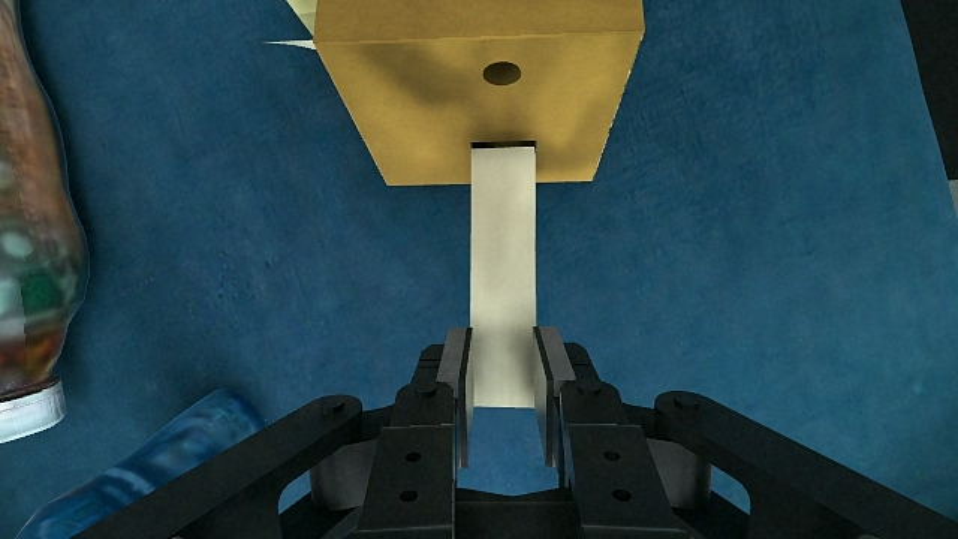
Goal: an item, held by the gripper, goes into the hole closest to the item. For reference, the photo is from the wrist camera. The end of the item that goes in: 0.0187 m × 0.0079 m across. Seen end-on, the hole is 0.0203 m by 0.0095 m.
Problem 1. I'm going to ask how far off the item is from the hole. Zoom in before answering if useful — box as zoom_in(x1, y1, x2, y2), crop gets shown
zoom_in(330, 90, 630, 390)
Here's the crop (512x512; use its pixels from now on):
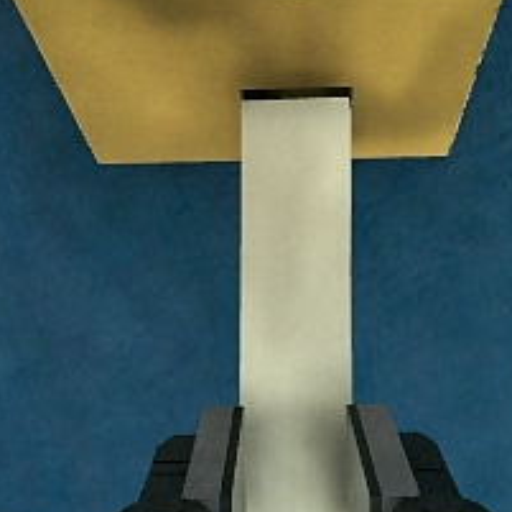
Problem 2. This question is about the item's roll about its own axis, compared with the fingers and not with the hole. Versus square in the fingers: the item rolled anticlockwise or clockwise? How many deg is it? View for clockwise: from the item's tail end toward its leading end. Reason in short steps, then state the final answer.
Across its leading end, its midline runs from (244, 107) to (349, 103)
Square in the fingers, that would run from (244, 105) to (349, 105)
So it's rolled about 6° anticlockwise
Answer: anticlockwise, 6 deg
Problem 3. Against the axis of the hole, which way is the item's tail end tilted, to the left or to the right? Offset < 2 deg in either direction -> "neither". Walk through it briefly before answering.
Leading end at (297, 105)
50 mm back along its center line: (297, 389)
If it were straight, that would be at (300, 384)
The difference has a component of 3.7 px to the left
At about 5.95 px/mm, that's 3.7 / 5.95 = 0.6 mm
Its tail end leans asin(0.6 / 50) = 1° that way, so its leading end points to the right
Answer: neither
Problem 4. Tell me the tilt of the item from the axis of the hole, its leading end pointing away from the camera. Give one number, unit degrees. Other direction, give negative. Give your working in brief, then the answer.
If it were straight, the item would be seen about 62° from end-on
It's seen about 73° from end-on
Its tail end leans 73 - 62 = 11° further from the camera, so its leading end points nearer to the camera
Answer: -11
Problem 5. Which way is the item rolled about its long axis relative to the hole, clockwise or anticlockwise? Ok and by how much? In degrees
anticlockwise, 5 deg
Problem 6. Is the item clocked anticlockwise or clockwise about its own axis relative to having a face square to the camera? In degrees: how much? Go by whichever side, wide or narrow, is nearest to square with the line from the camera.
anticlockwise, 5 deg
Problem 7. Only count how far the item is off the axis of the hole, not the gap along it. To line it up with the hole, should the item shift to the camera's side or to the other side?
the other side
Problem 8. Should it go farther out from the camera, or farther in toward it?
Farther out from the camera, 4.0 mm.
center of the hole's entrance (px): (296, 101)
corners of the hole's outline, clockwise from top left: (239, 89), (353, 86), (351, 111), (242, 114)
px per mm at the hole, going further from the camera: 2.7
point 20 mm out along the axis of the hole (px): (298, 203)
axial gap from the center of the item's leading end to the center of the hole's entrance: 3.0 mm
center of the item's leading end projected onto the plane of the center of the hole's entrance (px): (296, 90)
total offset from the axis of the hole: 4.0 mm
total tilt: 11 deg
